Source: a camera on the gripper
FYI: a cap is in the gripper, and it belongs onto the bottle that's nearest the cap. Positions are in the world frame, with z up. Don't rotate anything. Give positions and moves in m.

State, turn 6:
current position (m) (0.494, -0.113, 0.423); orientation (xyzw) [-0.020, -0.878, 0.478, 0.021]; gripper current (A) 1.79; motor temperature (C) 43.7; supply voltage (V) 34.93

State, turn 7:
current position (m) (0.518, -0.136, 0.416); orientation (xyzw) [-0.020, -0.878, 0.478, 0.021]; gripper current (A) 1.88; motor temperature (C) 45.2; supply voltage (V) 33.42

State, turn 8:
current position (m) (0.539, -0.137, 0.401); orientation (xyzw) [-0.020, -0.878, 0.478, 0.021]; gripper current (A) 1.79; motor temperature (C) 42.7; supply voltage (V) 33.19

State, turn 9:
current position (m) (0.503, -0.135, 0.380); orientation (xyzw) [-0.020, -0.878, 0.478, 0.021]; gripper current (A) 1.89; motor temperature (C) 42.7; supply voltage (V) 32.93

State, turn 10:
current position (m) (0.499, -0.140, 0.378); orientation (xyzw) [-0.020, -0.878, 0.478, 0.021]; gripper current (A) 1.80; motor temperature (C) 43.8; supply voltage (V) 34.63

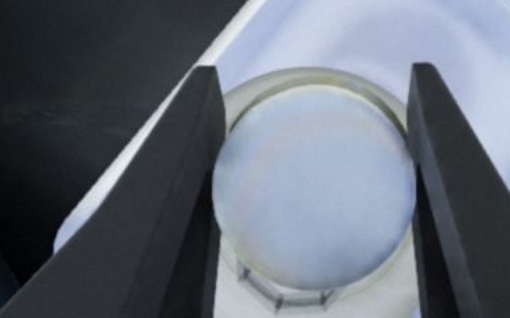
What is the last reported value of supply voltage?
34.63 V

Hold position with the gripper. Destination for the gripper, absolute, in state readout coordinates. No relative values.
(0.499, -0.140, 0.378)
